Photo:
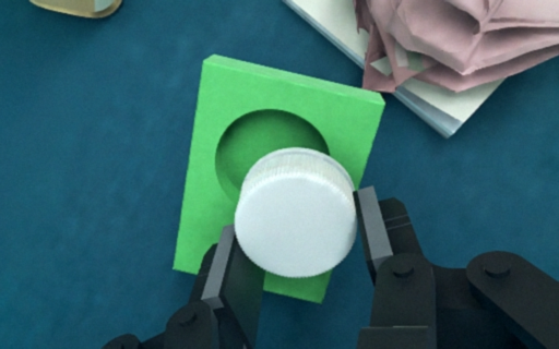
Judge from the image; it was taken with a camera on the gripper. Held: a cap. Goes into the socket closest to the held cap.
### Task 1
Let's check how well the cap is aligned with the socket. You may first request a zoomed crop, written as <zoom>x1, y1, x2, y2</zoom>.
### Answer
<zoom>150, 20, 470, 340</zoom>
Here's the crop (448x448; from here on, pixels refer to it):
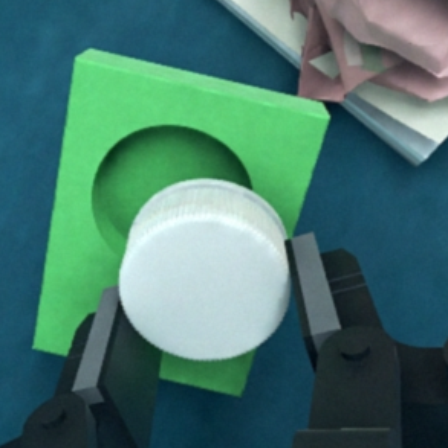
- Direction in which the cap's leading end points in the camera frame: [0.08, -0.42, 0.91]
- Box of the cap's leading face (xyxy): [128, 178, 288, 320]
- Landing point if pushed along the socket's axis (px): (208, 243)
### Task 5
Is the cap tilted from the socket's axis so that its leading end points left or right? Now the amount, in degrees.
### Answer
Left, 1°
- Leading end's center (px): (207, 252)
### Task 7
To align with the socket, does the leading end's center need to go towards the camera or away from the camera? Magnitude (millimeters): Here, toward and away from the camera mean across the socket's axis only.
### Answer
Towards, 8.1 mm
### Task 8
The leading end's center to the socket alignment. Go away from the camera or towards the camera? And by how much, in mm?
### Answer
Towards, 8.1 mm
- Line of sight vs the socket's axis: 22°
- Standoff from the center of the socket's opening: 5.6 mm
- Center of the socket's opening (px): (171, 204)
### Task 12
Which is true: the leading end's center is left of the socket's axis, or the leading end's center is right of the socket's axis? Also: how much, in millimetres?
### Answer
Right, 10.4 mm
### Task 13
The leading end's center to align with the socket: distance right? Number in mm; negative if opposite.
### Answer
-10.4
